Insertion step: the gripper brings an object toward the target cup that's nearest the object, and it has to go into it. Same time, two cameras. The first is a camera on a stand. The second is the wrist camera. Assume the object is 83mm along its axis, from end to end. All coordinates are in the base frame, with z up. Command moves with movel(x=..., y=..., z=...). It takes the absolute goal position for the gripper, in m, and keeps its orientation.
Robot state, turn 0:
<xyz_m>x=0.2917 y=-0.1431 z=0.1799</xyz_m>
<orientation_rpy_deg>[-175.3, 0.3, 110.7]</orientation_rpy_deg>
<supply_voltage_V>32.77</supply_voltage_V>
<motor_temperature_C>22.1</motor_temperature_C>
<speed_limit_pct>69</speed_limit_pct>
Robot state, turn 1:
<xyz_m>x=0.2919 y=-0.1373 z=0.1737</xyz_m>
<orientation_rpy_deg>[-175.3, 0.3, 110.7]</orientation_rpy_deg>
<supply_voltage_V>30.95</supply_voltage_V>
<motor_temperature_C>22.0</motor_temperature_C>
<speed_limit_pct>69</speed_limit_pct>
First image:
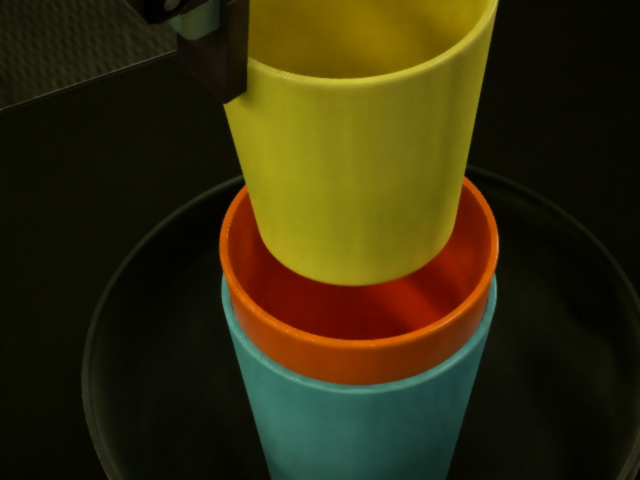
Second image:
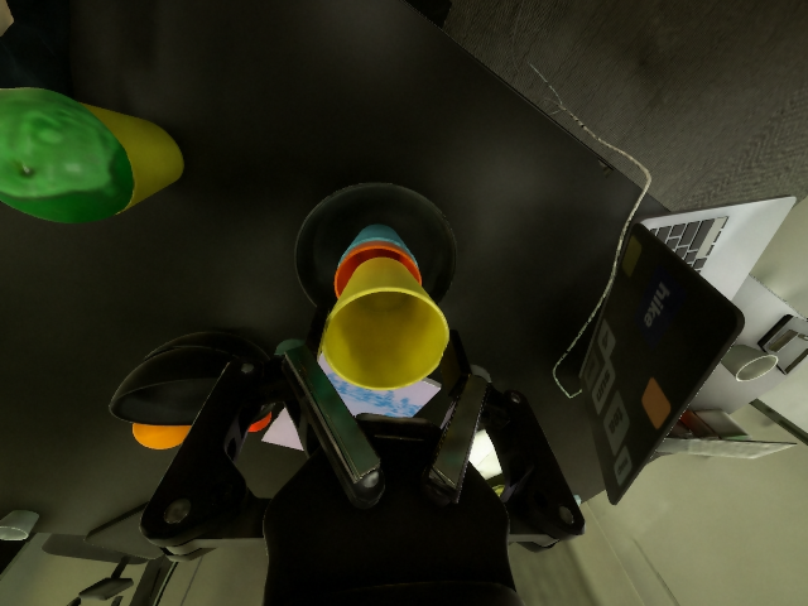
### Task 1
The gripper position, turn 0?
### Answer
x=0.2917 y=-0.1431 z=0.1799

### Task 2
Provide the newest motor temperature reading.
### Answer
22.0 C

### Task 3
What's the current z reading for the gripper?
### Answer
0.1737
